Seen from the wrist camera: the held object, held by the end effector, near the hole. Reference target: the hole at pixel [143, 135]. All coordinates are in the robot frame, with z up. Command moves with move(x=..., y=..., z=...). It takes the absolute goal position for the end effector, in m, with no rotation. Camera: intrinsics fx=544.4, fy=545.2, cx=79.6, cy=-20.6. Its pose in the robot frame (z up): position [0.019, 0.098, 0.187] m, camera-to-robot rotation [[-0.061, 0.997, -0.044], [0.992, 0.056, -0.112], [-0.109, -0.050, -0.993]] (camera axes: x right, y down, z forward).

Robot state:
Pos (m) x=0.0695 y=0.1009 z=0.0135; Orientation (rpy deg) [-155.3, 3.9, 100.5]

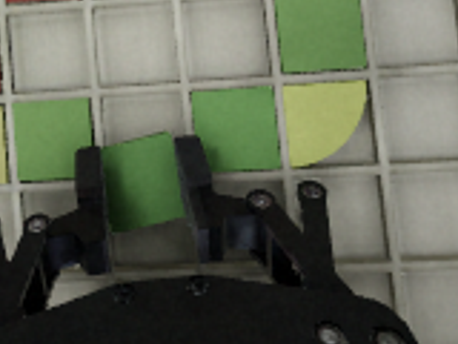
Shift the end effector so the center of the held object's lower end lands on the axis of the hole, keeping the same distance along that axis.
move(x=0.0562, y=0.1012, z=0.0135)
